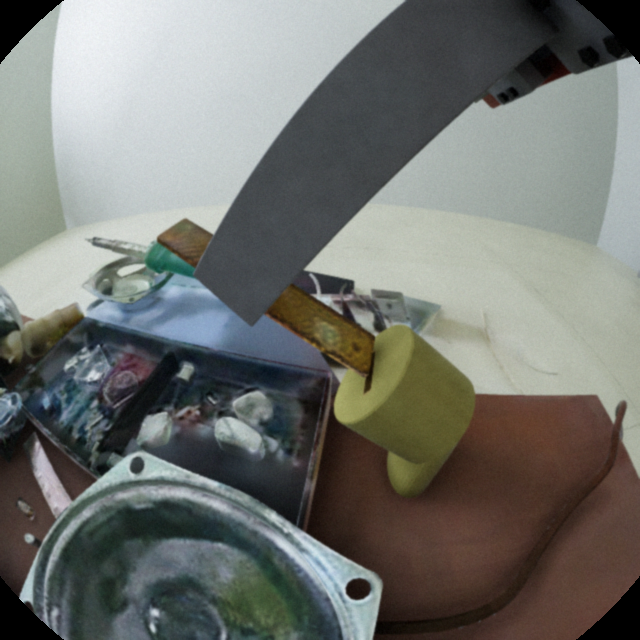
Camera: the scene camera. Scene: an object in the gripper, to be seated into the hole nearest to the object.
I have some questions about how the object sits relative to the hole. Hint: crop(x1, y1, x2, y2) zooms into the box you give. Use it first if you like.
crop(240, 290, 400, 450)
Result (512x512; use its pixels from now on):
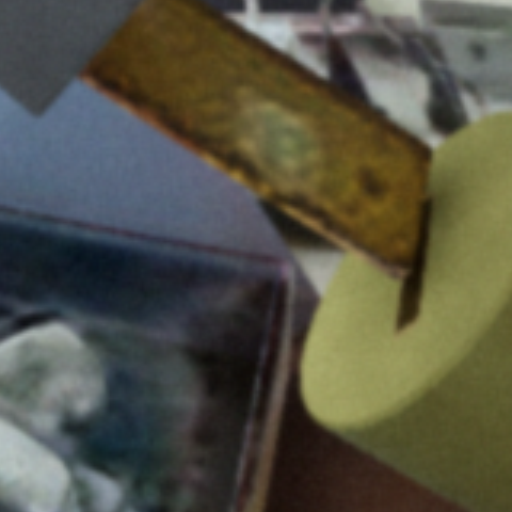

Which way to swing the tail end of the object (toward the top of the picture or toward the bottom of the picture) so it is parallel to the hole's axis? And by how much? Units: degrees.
4 deg up

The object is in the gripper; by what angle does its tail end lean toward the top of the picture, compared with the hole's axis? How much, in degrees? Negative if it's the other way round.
-4

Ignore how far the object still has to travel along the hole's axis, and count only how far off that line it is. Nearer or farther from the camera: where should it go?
nearer

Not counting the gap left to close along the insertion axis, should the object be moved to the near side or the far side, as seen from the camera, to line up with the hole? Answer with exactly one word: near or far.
near

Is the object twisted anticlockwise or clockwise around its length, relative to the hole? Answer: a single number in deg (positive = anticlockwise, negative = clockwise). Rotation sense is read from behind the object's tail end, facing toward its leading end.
-10

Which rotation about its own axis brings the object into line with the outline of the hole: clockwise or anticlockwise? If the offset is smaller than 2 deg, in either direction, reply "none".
Anticlockwise

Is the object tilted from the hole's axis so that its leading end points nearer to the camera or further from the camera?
Nearer
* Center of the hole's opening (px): [415, 260]
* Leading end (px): [423, 217]
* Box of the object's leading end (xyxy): [399, 155, 445, 285]
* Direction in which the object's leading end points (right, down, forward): [0.84, 0.53, 0.08]
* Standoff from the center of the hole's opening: 0.9 mm
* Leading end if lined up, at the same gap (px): [408, 254]
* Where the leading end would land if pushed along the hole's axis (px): [431, 222]
